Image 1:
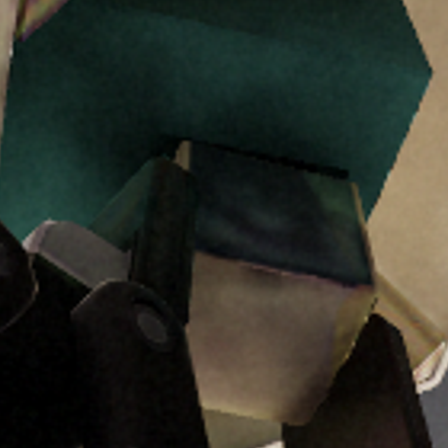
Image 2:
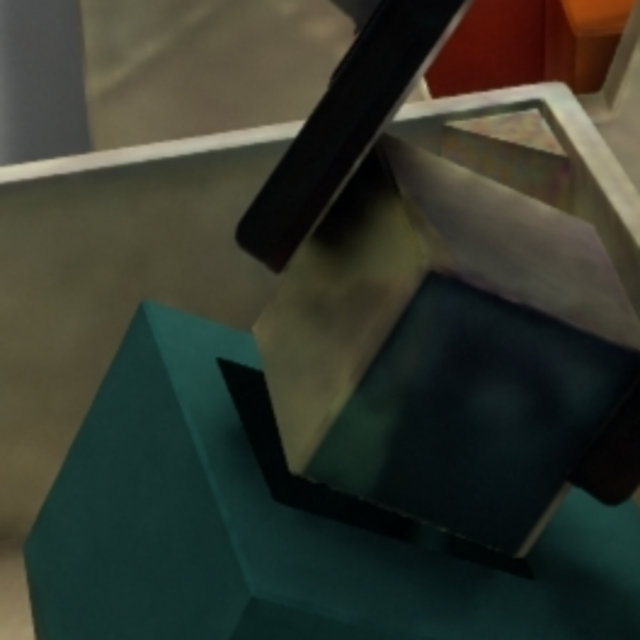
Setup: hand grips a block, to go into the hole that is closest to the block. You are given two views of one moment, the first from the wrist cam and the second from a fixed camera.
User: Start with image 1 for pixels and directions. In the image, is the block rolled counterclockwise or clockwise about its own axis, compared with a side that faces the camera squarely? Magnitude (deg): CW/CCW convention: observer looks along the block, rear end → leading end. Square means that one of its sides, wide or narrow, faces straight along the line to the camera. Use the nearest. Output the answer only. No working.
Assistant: clockwise, 20 degrees
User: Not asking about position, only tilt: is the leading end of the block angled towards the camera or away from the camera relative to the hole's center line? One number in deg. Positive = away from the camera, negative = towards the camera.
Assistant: 5
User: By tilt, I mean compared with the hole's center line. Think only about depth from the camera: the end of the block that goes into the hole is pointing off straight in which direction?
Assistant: Away from the camera
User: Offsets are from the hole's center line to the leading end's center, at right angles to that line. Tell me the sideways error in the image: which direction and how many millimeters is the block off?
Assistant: Right, 2.3 mm
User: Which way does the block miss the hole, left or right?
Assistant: right
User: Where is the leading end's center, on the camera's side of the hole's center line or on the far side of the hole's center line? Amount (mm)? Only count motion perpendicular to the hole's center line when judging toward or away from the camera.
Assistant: camera's side, 2.2 mm
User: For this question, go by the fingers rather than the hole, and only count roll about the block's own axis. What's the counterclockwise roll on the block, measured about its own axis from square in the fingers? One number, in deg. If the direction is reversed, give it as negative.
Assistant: 25
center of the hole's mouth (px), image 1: [228, 226]
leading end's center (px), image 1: [243, 232]
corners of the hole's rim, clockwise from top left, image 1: [156, 131], [350, 170], [291, 305], [115, 274]
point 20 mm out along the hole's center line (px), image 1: [232, 310]
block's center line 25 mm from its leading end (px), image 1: [246, 334]
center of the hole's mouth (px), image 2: [372, 466]
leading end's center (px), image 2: [383, 443]
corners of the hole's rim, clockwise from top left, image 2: [214, 355], [459, 435], [537, 582], [274, 502]
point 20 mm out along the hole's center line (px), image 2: [454, 314]
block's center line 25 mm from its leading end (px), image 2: [501, 260]
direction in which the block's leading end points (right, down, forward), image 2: [-0.50, 0.76, 0.42]
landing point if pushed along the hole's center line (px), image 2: [366, 475]
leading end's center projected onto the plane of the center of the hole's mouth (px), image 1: [242, 215]
